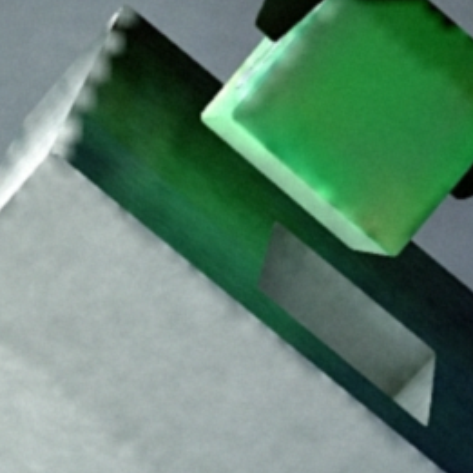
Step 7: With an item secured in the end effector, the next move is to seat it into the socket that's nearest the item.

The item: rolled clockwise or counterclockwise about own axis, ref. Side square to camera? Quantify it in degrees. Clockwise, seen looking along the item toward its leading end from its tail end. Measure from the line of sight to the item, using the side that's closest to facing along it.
Counterclockwise, 8°
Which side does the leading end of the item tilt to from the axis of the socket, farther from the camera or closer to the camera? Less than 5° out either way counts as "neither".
Closer
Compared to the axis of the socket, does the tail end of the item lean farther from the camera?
Yes
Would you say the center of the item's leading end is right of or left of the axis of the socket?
Left
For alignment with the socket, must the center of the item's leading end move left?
No
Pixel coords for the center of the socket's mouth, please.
(349, 321)
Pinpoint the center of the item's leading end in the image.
(293, 186)
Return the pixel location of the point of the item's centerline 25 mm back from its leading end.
(419, 35)
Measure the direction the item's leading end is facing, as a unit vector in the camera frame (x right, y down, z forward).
[-0.64, 0.77, -0.07]
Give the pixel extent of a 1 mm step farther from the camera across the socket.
2.3
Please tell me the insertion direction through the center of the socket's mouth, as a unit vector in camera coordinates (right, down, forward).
[-0.63, 0.71, 0.30]
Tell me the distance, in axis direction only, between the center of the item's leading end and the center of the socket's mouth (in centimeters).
0.92 cm
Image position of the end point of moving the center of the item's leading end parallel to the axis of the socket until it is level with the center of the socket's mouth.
(247, 238)
